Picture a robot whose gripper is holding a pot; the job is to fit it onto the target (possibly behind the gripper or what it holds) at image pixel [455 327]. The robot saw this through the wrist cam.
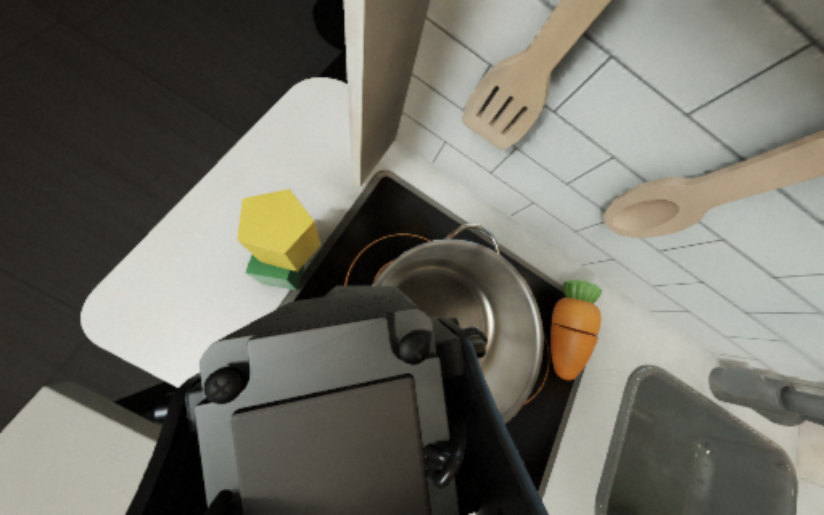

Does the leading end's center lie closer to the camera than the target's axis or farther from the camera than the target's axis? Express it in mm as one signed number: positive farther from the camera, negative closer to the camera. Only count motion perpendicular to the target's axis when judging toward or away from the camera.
-27

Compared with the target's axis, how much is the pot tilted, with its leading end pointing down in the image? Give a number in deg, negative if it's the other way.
-2.2

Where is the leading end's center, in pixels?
x=433, y=326

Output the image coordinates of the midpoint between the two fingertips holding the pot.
x=364, y=329

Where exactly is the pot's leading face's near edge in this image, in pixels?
x=373, y=313

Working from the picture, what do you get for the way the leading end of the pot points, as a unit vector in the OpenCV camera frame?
[-0.20, 0.15, 0.97]

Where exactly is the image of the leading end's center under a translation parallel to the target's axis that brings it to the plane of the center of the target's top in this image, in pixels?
x=427, y=324
